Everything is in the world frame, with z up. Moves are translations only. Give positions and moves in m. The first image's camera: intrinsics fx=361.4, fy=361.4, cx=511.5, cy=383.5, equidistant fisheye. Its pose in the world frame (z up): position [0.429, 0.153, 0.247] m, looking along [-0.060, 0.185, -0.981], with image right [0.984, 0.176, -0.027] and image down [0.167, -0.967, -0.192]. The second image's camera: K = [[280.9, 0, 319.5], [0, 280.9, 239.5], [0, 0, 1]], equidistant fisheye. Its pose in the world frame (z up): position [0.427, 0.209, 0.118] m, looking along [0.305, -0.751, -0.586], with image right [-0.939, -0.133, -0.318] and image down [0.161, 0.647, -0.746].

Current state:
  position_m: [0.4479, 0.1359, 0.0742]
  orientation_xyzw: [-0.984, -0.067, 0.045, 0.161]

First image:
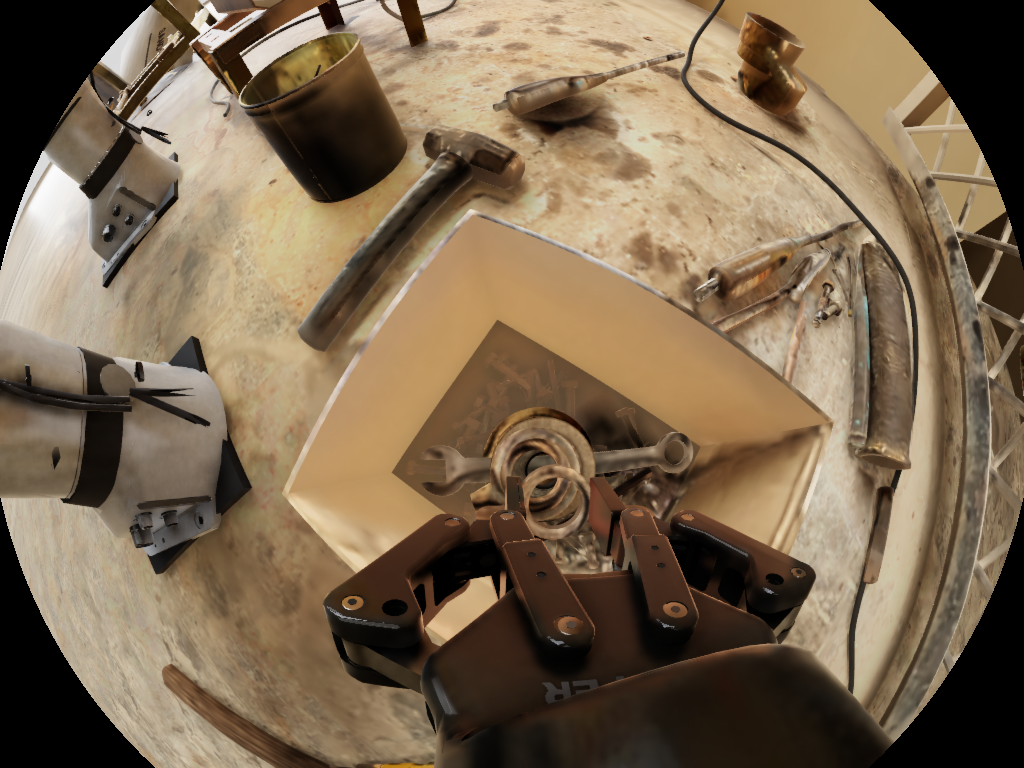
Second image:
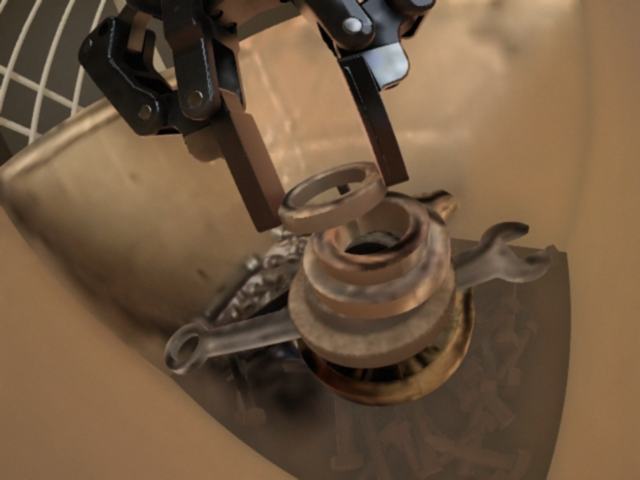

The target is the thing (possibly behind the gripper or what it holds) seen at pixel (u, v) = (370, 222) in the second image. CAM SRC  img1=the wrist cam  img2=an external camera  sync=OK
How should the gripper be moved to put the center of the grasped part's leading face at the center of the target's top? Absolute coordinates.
[0.4370, 0.1464, 0.0710]
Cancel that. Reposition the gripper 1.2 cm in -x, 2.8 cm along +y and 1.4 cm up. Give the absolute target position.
[0.4359, 0.1639, 0.0882]
